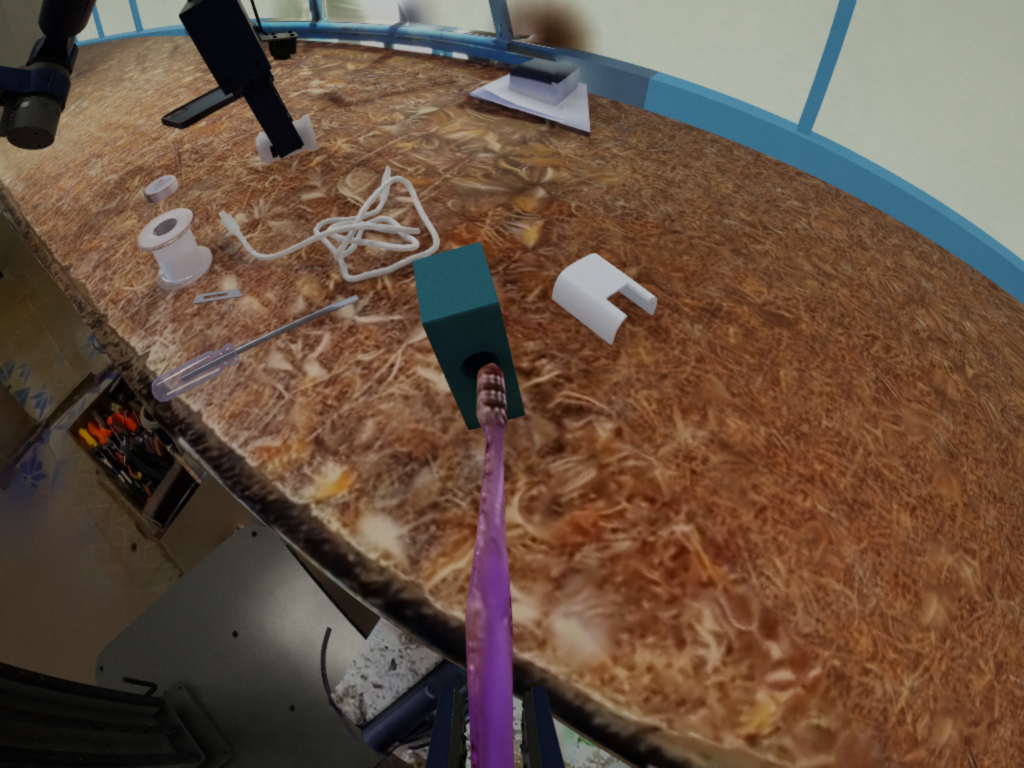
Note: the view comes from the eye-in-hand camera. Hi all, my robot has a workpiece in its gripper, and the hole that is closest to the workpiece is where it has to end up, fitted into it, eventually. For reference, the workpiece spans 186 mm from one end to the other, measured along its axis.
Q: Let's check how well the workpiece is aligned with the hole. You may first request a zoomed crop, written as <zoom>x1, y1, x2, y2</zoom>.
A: <zoom>400, 350, 560, 510</zoom>
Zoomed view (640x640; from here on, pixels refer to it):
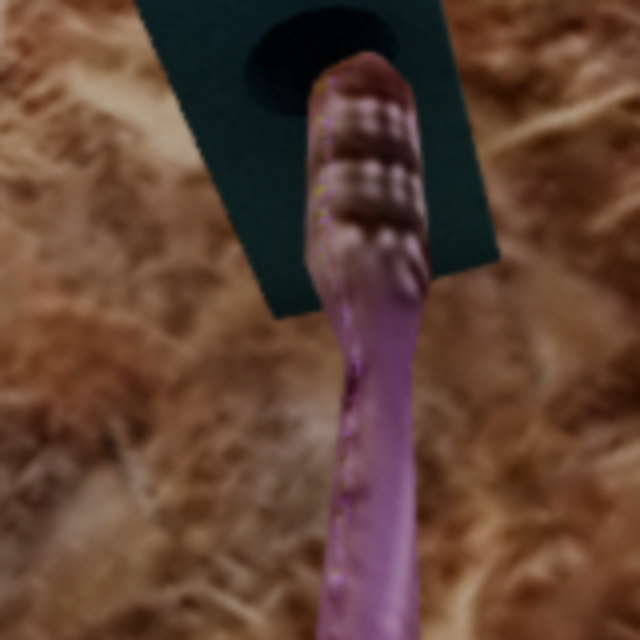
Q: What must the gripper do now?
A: Tilt the workpiece's back end 11 degrees right and 7 degrees away from the camera, pivoting on its leading end. Move the workpiece 4.5 mm left. Then push it straight in.
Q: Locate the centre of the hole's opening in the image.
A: (318, 63)
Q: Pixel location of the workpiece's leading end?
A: (363, 74)
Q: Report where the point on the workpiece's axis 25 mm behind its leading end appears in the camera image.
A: (362, 256)
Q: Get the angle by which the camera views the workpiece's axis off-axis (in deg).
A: 47 degrees
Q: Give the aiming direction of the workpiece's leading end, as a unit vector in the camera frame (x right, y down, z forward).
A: [-0.03, -0.76, 0.65]
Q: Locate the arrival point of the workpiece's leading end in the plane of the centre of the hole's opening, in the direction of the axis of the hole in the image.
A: (355, 44)
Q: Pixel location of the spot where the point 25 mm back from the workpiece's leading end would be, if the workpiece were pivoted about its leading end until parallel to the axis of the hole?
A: (412, 264)
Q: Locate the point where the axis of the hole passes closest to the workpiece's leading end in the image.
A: (325, 93)
